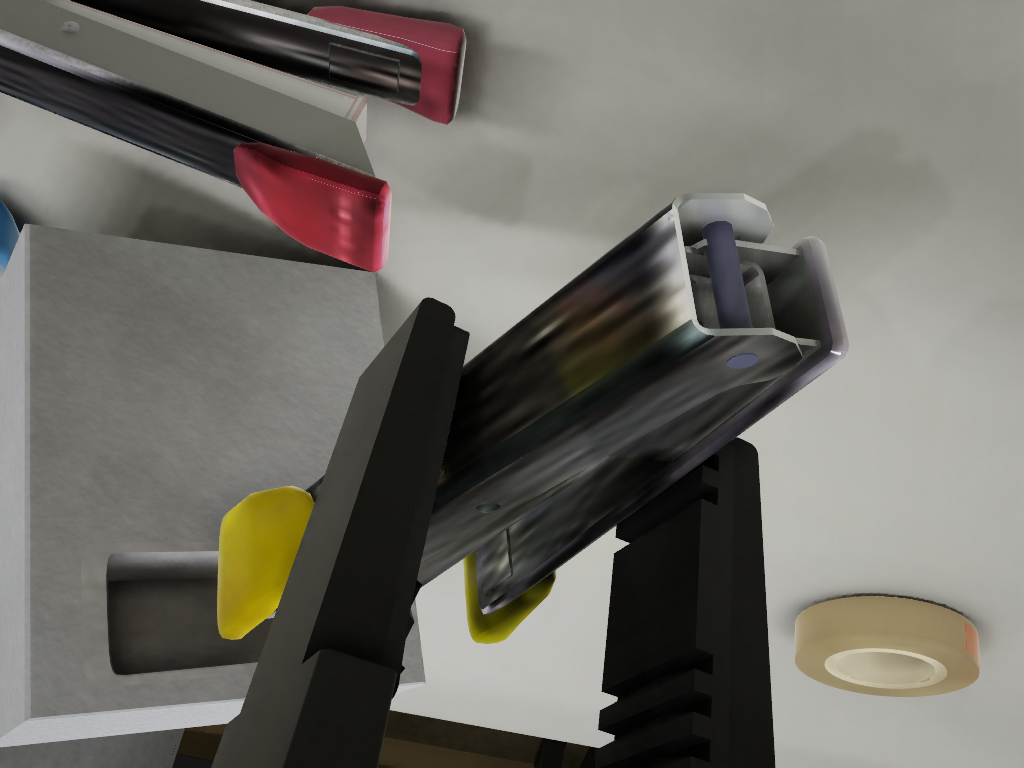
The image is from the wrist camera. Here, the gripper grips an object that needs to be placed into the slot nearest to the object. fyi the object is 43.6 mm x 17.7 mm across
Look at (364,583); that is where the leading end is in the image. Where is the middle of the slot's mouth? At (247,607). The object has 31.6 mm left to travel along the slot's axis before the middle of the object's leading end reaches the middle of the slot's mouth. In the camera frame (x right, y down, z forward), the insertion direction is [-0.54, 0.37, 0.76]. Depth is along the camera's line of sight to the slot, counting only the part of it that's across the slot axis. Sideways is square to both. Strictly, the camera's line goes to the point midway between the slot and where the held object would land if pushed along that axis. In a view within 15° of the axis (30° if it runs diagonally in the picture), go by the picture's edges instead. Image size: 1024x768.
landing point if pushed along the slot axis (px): (282,627)

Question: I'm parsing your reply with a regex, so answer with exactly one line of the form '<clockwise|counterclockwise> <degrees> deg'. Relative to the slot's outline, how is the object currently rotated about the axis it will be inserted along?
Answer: clockwise 7 deg

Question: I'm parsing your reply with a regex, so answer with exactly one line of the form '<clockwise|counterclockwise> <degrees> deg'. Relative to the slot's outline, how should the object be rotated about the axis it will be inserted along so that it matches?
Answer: counterclockwise 7 deg

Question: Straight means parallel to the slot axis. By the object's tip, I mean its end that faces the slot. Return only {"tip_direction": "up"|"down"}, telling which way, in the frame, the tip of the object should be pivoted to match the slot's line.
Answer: {"tip_direction": "up"}

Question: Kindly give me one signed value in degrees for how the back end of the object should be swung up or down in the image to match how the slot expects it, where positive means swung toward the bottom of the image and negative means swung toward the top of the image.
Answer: +4°

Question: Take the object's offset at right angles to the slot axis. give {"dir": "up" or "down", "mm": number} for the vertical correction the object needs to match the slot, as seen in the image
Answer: {"dir": "up", "mm": 6}

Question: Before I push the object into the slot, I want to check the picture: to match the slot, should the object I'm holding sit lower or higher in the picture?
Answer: higher

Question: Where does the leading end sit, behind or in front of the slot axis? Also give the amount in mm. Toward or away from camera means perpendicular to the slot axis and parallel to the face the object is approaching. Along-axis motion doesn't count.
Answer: behind, 4 mm

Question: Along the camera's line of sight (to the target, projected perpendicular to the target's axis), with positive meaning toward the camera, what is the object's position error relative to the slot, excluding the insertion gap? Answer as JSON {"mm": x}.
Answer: {"mm": -4}

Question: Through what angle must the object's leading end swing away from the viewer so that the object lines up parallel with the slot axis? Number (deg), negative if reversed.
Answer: -3

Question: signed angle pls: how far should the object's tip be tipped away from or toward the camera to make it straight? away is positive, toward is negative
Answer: -3°
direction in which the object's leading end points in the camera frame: [-0.47, 0.41, 0.78]

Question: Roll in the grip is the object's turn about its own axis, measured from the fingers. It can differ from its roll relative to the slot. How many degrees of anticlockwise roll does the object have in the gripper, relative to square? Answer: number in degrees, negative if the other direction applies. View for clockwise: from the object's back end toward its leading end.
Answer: 16
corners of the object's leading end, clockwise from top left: (218,514), (493,538), (501,651), (212,640)
